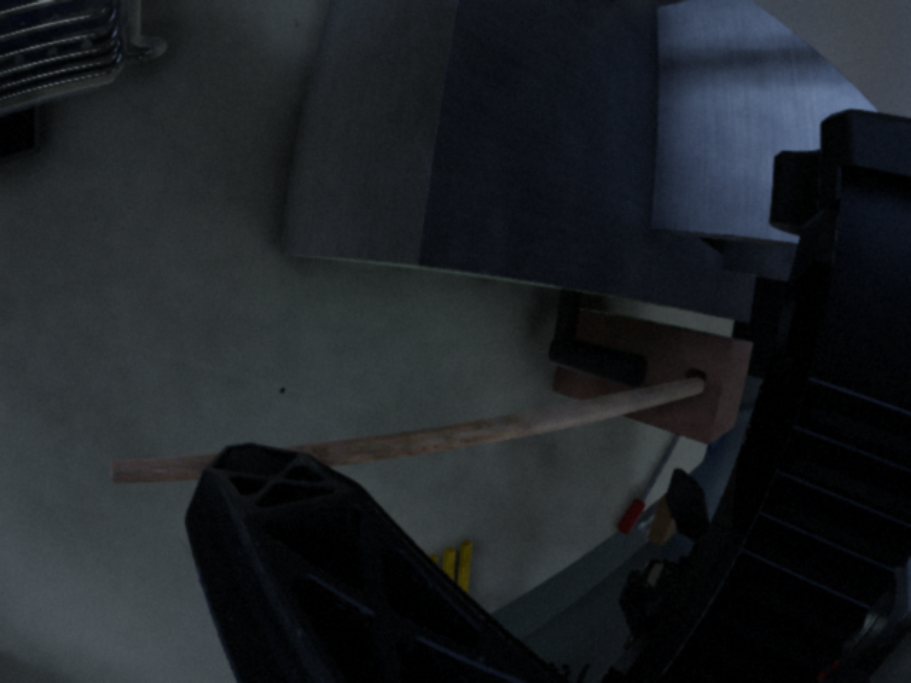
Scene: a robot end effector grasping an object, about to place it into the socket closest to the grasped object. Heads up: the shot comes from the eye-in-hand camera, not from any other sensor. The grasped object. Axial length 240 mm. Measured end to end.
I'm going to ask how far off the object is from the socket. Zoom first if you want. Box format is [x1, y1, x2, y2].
[610, 300, 760, 450]
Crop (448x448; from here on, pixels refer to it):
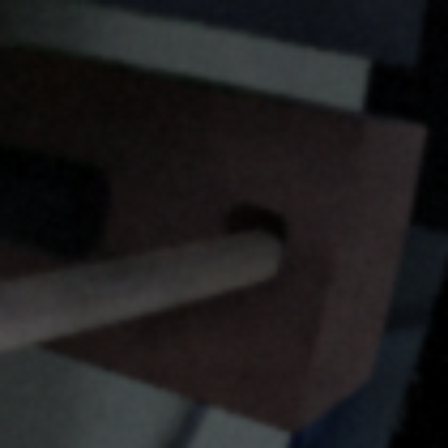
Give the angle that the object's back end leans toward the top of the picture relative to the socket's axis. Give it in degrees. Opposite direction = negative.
0
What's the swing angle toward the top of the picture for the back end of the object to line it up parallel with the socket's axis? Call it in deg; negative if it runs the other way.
0
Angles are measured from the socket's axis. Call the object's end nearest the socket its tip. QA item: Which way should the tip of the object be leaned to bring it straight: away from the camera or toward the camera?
The tip should be leaned 5° away from the camera.
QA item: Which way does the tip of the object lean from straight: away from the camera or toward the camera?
The tip leans 5° toward the camera.
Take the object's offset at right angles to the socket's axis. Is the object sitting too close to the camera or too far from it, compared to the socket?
Too close
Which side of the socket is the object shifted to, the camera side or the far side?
The camera side, 3.0 mm.
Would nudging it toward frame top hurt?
No
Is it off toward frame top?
No
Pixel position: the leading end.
(261, 254)
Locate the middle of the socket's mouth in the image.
(252, 240)
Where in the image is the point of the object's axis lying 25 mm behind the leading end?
(204, 268)
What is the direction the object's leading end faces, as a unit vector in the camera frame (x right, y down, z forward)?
[0.82, -0.01, 0.57]
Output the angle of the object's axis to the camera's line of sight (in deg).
24
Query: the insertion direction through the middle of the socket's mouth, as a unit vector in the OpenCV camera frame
[0.77, 0.02, 0.64]
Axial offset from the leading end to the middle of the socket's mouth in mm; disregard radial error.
Unclear from this far: roughly 0 to 20 mm. A closer look would help.
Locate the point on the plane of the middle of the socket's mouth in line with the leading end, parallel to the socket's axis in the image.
(270, 252)
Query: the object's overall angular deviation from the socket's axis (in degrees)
5
